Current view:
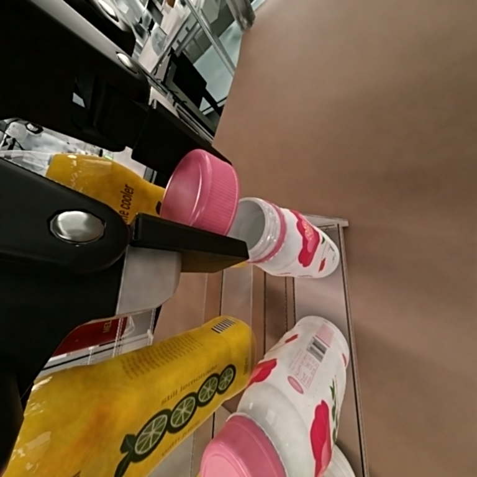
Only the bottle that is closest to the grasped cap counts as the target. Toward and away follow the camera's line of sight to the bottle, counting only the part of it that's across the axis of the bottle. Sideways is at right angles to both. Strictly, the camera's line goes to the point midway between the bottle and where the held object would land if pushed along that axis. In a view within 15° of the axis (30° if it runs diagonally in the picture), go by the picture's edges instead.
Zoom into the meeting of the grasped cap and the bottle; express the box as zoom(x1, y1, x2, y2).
zoom(140, 140, 310, 310)
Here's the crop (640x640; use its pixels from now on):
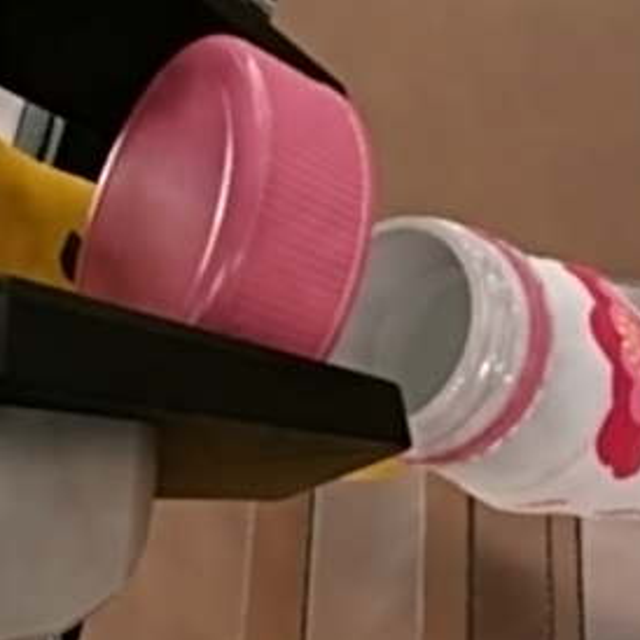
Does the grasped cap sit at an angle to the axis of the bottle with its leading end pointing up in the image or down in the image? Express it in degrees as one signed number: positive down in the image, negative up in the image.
-2
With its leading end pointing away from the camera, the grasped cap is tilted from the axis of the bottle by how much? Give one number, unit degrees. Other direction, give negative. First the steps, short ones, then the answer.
Leading end at x=244, y=263
10 mm back along its center line: x=160, y=231
If it were straight, that would be at x=165, y=230
The difference has a component of 4.3 px away from the camera
At about 4.77 px/mm, that's 4.3 / 4.77 = 0.9 mm
Its back end leans asin(0.9 / 10) = 5° that way, so its leading end points towards the camera
Answer: -5
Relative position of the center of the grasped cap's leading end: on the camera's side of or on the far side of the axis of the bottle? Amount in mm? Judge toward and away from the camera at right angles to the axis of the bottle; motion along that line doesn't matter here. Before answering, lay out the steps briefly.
Leading end at x=244, y=263, bottle at x=380, y=324
Gap along the axis ≈ 26.2 mm
Pushed straight on, it lands at x=382, y=321
Its miss has a component of 0.6 px towards the camera
Scale that way ≈ 5.02 px/mm
Offset = 0.6 / 5.02 = 0.1 mm
Answer: camera's side, 0.1 mm
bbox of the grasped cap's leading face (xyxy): [159, 86, 376, 443]
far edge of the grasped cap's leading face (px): x=176, y=235
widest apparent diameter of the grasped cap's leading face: 373 px
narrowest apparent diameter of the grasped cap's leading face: 191 px
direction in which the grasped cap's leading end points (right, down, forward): [0.69, 0.18, 0.70]
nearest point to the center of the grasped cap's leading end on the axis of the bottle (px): x=242, y=267
